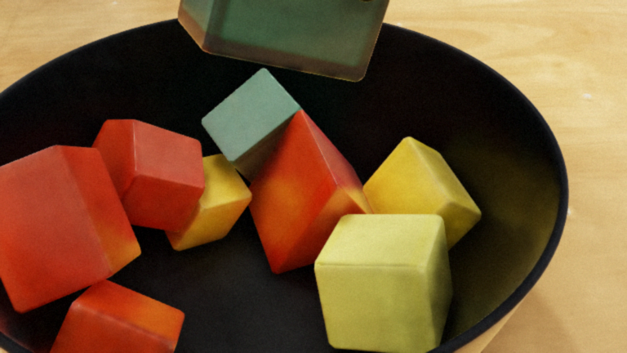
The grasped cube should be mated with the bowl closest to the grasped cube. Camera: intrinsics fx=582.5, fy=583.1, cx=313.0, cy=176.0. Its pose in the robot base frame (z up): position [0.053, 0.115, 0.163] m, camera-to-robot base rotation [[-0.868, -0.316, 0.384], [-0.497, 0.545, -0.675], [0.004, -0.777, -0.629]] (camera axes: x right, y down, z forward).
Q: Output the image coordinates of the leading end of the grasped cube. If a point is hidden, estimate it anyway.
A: (268, 51)
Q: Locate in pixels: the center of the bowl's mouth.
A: (257, 128)
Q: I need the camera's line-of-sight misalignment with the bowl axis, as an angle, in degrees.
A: 56
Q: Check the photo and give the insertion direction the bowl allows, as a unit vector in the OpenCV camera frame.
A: [0.00, 0.78, 0.63]
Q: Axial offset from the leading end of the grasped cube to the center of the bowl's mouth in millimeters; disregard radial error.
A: 29.9 mm
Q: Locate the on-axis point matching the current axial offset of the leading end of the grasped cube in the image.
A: (251, 32)
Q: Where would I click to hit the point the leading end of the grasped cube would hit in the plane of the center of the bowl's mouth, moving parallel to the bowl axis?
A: (273, 150)
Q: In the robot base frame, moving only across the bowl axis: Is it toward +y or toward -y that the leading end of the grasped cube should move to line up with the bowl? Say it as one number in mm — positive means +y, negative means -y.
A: -6.8
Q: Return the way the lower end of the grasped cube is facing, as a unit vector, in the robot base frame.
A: [0.13, 0.37, -0.92]
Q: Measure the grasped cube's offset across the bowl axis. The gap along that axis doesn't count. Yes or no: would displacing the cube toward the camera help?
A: No
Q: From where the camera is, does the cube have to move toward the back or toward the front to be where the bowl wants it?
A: back
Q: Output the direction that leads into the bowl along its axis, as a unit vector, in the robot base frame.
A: [0.00, 0.00, -1.00]
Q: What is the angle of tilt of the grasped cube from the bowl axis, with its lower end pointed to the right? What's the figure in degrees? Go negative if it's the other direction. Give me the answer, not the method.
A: -18
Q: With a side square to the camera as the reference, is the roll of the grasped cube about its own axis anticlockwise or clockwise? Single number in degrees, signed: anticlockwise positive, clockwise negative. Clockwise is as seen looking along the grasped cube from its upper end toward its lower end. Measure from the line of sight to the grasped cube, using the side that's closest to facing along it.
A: 24
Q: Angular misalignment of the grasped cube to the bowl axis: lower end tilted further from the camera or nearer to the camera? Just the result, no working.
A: nearer
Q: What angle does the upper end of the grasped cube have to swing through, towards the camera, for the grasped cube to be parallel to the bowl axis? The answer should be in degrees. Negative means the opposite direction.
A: 14
